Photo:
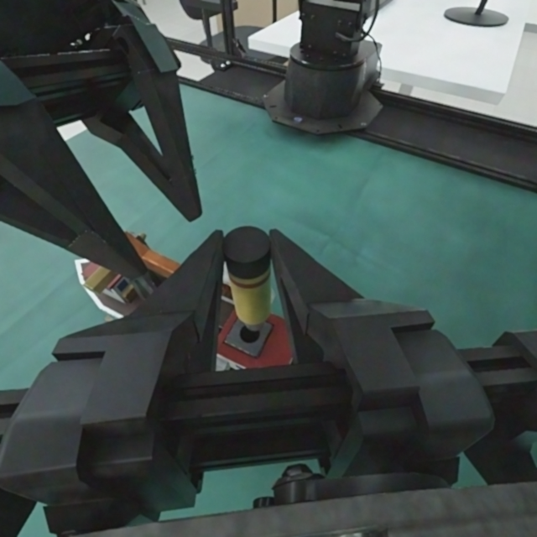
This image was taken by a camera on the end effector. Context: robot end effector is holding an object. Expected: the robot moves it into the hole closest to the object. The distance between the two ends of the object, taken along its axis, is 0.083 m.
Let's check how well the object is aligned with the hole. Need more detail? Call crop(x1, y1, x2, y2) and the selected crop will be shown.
crop(210, 280, 310, 380)
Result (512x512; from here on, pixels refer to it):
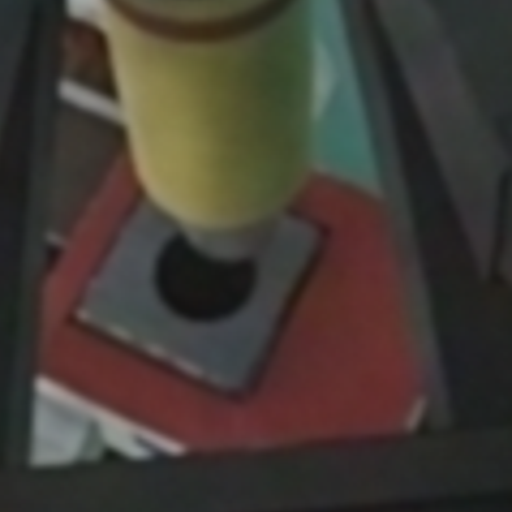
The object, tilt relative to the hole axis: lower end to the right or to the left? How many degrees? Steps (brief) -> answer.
Lower end at (234, 219)
50 mm back along its center line: (210, 15)
If it were straight, that would be at (214, 27)
The difference has a component of 2.4 px to the left
At about 9.47 px/mm, that's 2.4 / 9.47 = 0.3 mm
Its top leans asin(0.3 / 50) = 0° that way
Answer: 0°
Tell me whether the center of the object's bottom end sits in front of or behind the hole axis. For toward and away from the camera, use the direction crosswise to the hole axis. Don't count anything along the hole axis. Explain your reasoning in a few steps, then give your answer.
Lower end at (234, 219), hole at (205, 272)
Gap along the axis ≈ 11.8 mm
Pushed straight in, it lands at (237, 253)
Its miss has a component of 14.2 px away from the viewer
Scale that way ≈ 6.73 px/mm
Offset = 14.2 / 6.73 = 2.1 mm
Answer: behind
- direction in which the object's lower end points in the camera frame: [0.01, 0.59, 0.81]
